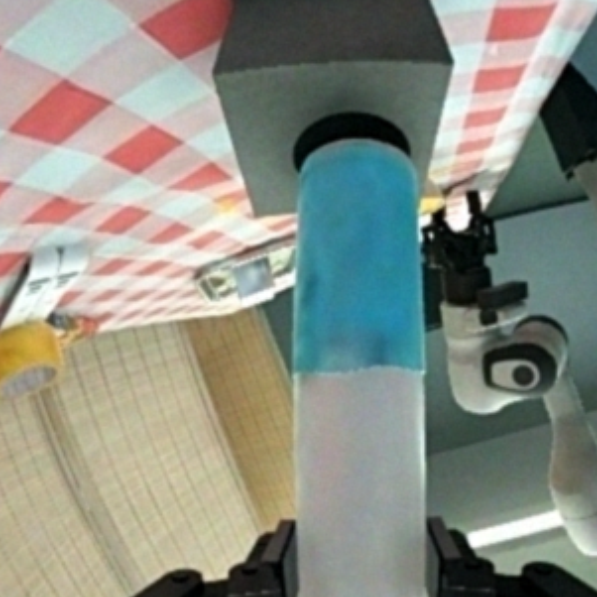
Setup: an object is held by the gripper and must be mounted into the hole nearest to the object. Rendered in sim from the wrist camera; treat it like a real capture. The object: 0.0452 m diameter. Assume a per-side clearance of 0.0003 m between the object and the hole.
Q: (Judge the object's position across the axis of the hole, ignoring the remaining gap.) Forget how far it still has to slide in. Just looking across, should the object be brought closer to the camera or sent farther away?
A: closer
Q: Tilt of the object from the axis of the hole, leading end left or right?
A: Right
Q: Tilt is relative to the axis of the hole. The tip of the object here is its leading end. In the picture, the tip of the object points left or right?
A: right
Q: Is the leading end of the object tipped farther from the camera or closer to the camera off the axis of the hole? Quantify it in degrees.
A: 7° closer
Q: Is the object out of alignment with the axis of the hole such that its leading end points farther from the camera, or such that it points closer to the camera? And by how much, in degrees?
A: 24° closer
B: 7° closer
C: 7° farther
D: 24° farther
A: B
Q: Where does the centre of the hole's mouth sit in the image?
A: [351, 155]
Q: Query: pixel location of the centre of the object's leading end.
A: [357, 169]
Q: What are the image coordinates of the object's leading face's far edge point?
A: [359, 196]
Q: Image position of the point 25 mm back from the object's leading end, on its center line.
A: [357, 221]
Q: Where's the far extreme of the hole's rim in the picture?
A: [354, 191]
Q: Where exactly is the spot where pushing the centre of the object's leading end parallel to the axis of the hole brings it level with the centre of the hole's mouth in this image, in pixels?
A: [357, 163]
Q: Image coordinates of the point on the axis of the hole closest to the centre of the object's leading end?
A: [351, 161]
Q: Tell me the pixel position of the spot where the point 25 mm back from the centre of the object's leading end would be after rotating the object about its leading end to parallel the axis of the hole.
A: [361, 216]
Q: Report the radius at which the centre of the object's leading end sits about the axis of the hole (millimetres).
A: 5.6
